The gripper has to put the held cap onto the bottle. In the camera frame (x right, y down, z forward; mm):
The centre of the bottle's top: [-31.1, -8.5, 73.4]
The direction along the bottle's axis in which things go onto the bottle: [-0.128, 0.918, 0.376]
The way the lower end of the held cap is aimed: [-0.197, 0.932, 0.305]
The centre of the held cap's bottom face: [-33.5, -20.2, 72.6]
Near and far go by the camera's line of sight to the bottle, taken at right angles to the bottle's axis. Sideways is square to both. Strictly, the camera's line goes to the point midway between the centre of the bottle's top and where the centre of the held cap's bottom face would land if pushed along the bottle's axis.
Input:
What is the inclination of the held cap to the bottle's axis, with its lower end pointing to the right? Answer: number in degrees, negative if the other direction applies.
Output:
-5
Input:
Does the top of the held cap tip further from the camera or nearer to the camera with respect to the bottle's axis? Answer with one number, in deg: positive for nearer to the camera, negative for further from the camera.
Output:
-2
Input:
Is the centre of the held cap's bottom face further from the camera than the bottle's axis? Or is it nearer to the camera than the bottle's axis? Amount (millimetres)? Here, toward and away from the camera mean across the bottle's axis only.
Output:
4.9 mm further
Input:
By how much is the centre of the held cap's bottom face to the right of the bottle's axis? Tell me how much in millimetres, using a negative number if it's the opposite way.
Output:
-2.1
